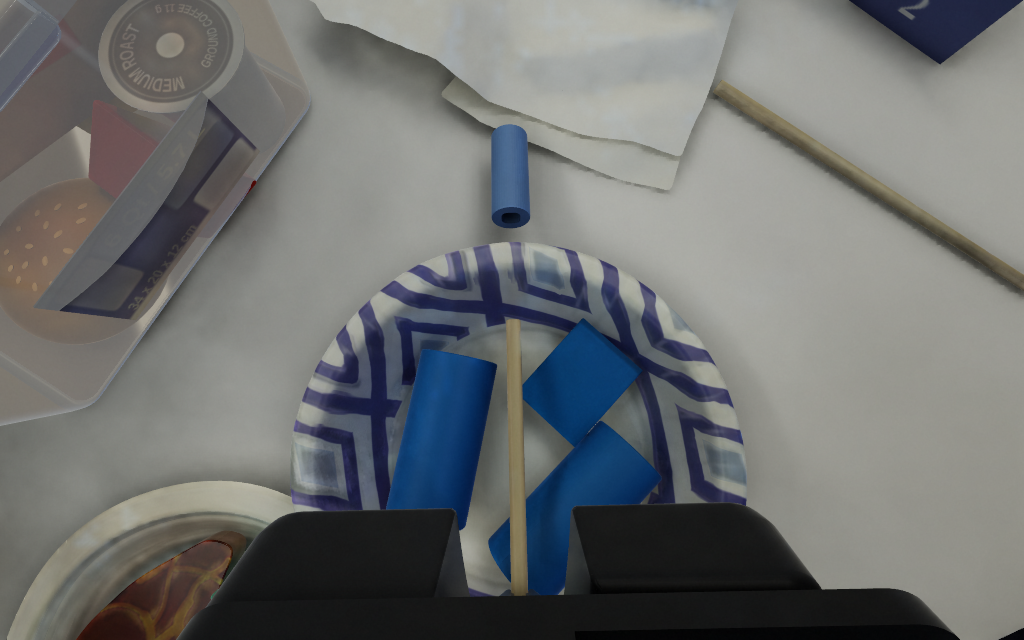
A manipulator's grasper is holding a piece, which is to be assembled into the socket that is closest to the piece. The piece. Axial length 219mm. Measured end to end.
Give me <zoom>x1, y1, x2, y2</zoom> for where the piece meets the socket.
<zoom>390, 150, 650, 410</zoom>
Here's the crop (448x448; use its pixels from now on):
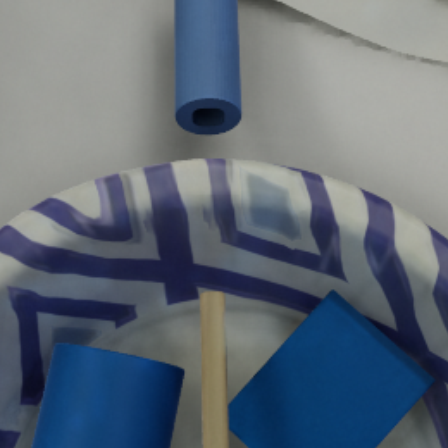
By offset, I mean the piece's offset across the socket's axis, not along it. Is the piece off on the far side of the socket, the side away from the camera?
Yes
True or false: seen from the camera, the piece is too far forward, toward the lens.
False
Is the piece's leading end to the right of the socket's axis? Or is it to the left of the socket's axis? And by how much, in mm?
0.1 mm right
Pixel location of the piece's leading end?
[212, 294]
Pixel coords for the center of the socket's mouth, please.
[208, 117]
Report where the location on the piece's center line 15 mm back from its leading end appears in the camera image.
[214, 365]
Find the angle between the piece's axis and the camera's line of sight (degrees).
71.2
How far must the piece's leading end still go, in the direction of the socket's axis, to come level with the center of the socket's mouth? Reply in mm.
40.9 mm
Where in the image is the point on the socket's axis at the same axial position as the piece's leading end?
[212, 289]
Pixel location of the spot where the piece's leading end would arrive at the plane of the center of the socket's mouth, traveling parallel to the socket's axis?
[208, 125]
